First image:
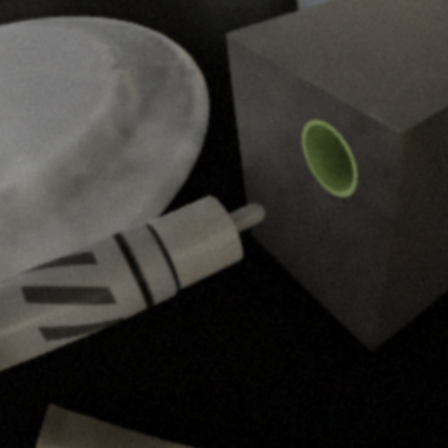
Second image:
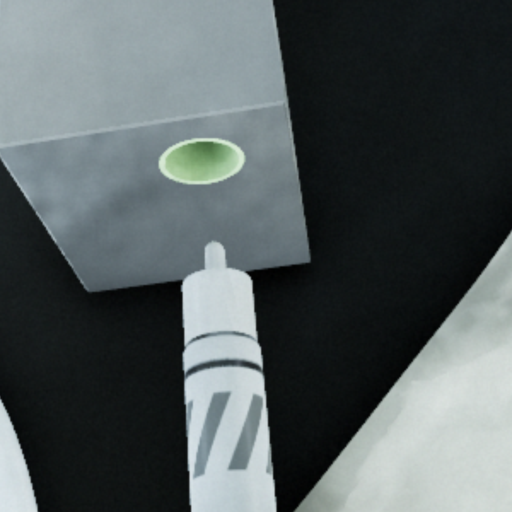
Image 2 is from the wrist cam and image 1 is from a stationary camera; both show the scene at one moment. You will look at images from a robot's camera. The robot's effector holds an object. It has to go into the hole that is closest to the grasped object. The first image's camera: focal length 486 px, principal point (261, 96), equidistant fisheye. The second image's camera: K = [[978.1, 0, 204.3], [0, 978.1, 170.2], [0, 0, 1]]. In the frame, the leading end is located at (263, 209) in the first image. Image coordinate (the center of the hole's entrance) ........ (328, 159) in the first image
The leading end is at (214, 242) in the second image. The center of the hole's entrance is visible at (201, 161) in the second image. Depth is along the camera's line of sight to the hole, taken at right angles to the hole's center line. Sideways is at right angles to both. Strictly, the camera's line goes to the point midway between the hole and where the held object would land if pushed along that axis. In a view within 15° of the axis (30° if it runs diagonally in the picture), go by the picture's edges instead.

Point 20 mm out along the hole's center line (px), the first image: (226, 210)
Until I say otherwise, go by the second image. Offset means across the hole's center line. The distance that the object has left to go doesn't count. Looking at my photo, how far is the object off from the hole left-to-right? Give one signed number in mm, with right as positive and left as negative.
+1 mm
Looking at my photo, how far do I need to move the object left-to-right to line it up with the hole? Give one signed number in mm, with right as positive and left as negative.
-1 mm
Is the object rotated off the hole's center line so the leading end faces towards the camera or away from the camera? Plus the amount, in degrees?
1 deg away
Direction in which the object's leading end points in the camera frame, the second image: [-0.06, -0.84, 0.54]
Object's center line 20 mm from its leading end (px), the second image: (222, 359)
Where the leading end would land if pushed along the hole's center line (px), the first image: (330, 173)
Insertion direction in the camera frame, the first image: [0.82, -0.34, 0.45]
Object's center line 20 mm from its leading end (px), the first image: (149, 263)
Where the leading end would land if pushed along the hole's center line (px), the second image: (207, 170)
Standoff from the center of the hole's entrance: 14 mm
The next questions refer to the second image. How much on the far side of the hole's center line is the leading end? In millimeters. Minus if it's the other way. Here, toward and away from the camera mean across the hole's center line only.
3
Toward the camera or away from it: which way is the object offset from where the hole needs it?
Away
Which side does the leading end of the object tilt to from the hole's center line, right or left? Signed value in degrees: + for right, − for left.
1
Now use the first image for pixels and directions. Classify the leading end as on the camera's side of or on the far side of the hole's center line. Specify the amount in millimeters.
2 mm to the far side
